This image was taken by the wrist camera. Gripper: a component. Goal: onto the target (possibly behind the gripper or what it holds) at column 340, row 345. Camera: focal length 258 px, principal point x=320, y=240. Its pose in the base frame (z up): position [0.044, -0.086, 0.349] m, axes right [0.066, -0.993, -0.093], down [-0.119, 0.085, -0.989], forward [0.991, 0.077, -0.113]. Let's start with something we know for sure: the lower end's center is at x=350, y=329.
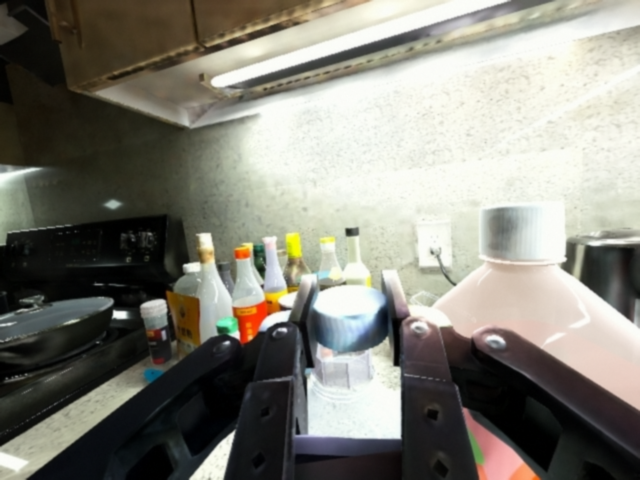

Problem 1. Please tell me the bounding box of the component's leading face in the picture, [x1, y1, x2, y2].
[312, 311, 388, 353]

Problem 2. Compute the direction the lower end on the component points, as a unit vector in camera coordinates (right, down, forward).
[0.09, 0.98, 0.19]

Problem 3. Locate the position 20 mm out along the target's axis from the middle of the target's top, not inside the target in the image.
x=336, y=301

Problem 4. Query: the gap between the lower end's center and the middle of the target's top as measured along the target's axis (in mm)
6.9

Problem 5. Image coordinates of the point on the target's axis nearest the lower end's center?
x=339, y=330

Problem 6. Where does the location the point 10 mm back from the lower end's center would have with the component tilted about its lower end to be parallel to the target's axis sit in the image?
x=348, y=307

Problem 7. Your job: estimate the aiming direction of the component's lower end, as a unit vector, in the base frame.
[0.08, 0.01, -1.00]

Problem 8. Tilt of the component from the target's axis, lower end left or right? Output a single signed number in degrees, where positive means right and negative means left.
-0.3

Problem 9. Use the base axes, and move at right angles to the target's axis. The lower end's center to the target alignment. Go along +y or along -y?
+y

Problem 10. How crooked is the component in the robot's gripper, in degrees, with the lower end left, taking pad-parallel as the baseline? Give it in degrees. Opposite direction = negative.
0.1

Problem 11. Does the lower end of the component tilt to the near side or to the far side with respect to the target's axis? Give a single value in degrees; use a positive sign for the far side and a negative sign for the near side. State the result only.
4.7

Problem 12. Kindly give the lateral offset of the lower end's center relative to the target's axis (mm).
4.8
